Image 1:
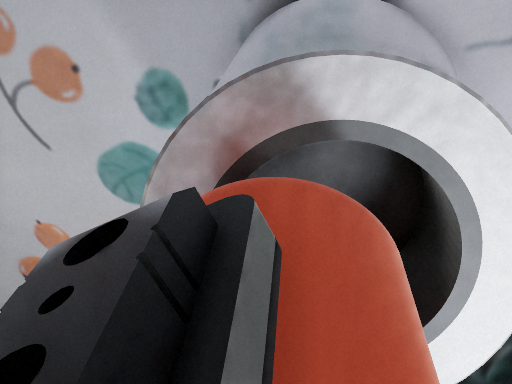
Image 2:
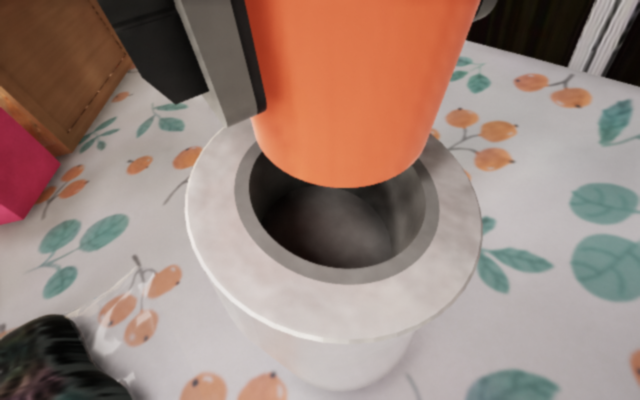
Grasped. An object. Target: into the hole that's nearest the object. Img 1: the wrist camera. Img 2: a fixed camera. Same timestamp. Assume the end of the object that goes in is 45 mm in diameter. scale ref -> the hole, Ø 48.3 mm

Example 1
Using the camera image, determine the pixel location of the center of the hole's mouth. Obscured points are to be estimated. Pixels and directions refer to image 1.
(334, 258)
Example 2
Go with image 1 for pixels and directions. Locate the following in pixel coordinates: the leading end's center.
(273, 287)
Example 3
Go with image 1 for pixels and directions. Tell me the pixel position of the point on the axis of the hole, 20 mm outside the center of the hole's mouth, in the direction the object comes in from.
(342, 316)
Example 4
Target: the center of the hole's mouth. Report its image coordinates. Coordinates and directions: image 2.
(338, 184)
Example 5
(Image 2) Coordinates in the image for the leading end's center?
(339, 122)
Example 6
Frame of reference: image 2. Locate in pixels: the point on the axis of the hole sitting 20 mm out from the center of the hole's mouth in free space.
(352, 129)
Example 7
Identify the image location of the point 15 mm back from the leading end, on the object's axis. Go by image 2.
(341, 69)
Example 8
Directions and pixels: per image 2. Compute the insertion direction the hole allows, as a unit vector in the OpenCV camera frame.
[-0.10, 0.57, 0.82]
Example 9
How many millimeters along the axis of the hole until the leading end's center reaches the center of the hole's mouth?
12 mm
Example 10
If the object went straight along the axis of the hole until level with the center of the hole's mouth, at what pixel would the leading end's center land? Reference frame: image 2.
(333, 153)
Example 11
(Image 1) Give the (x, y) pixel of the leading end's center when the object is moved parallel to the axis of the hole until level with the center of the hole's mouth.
(276, 256)
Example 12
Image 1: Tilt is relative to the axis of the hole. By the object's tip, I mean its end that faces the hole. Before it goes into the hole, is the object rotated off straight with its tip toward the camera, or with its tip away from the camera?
It's rotated with its tip toward the camera.
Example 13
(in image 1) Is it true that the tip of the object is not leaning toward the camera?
No
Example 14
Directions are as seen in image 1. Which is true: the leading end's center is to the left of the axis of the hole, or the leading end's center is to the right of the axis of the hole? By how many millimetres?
11 mm left
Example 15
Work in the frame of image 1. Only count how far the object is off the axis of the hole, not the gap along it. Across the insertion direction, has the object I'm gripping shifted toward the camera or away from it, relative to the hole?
It has shifted toward the camera.
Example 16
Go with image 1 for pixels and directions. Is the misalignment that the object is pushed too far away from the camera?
No
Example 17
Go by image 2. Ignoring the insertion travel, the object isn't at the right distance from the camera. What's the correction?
Bring it closer to the camera.
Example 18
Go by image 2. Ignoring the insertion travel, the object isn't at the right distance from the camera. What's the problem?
It's too far from the camera.
